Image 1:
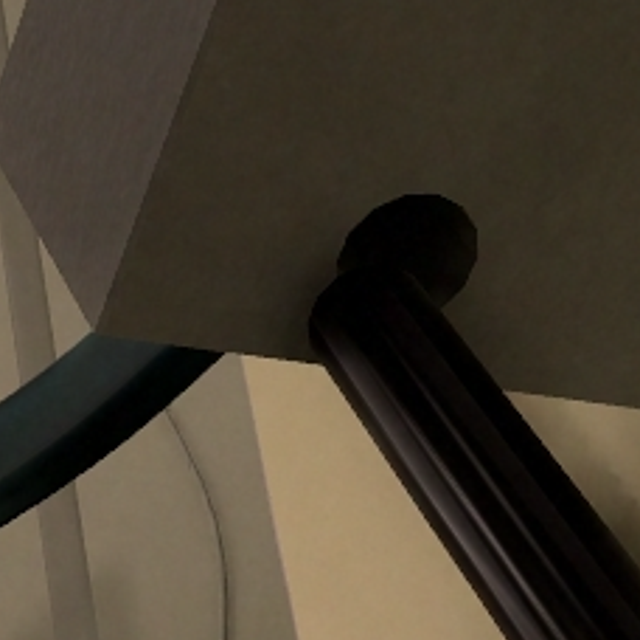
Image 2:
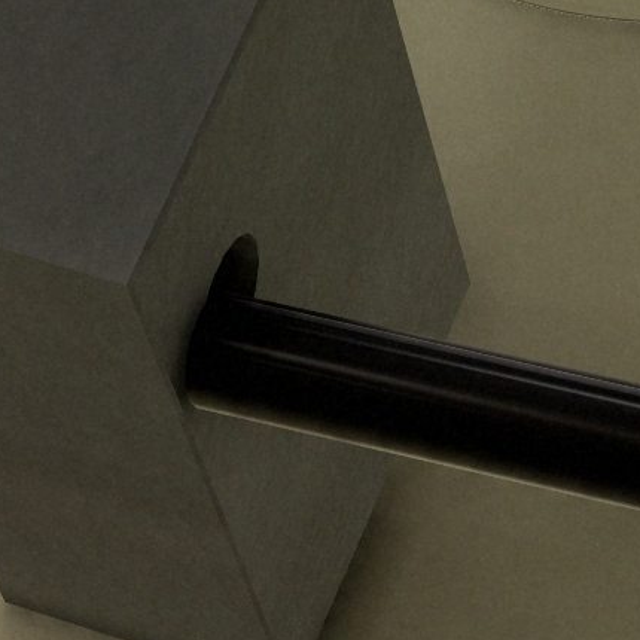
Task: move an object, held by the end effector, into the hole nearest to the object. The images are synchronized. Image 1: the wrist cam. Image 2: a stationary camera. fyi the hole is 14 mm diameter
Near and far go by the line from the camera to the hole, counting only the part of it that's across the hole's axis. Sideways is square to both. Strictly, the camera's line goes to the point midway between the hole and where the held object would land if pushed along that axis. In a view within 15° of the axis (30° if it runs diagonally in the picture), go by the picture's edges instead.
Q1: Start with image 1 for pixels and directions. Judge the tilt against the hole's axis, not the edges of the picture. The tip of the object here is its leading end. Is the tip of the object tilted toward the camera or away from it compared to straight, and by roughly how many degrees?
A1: Away from the camera, 4°

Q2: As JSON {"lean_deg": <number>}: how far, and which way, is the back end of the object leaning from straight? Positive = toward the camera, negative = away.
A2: {"lean_deg": 4}

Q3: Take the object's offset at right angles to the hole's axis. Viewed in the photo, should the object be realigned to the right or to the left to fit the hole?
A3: Right

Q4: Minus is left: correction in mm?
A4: 6.1 mm

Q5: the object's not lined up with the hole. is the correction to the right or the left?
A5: to the right

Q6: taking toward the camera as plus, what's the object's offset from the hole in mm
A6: -2.2 mm
